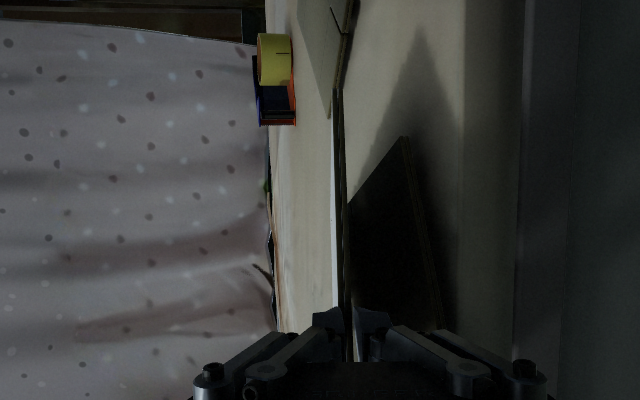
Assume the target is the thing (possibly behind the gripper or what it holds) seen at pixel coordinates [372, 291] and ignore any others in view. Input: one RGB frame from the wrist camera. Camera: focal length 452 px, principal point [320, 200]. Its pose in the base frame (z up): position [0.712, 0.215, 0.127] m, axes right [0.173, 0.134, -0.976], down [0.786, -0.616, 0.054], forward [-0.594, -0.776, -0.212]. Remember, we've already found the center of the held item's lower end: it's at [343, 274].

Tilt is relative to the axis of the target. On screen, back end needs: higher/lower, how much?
Lower, 4.6°
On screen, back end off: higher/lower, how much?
Higher, 4.6°
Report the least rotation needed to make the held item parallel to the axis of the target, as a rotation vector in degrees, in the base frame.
[-9, 9, 0]
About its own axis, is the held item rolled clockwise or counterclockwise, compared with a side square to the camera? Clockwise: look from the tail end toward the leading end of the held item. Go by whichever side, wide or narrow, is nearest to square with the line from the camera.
Counterclockwise
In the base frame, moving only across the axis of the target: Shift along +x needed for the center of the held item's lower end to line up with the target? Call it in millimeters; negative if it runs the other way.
-2
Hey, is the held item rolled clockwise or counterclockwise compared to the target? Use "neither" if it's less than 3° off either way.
Counterclockwise
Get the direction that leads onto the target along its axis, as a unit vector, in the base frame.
[0.00, 0.00, -1.00]
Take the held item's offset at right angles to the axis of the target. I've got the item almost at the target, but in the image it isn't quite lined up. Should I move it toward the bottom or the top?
bottom
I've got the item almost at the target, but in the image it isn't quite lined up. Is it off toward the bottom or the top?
top
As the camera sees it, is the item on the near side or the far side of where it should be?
the near side
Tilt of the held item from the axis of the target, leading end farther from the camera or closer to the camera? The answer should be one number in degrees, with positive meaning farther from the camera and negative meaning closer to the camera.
-12.2
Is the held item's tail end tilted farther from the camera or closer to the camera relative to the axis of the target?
Farther
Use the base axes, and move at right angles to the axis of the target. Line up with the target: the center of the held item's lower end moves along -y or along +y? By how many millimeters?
-y, 38 mm
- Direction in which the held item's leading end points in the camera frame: [1.00, -0.02, -0.01]
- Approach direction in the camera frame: [0.98, -0.05, 0.21]
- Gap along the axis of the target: 32 mm
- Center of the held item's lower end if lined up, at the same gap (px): [334, 295]
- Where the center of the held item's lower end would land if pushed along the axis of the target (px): [384, 270]
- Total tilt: 13.0°
